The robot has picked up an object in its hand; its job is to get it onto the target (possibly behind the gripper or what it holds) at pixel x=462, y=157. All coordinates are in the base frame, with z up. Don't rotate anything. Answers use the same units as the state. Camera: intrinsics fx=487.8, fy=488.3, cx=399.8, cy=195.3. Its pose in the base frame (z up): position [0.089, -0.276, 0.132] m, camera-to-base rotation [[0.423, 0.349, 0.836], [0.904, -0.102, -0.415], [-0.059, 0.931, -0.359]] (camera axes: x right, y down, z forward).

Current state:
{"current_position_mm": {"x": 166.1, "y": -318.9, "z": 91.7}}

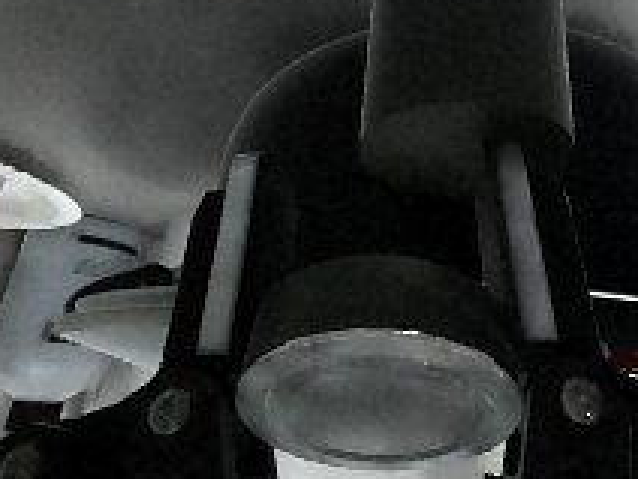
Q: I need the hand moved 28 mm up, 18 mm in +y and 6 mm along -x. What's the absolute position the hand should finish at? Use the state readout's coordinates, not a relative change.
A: {"x": 160.1, "y": -300.9, "z": 119.7}
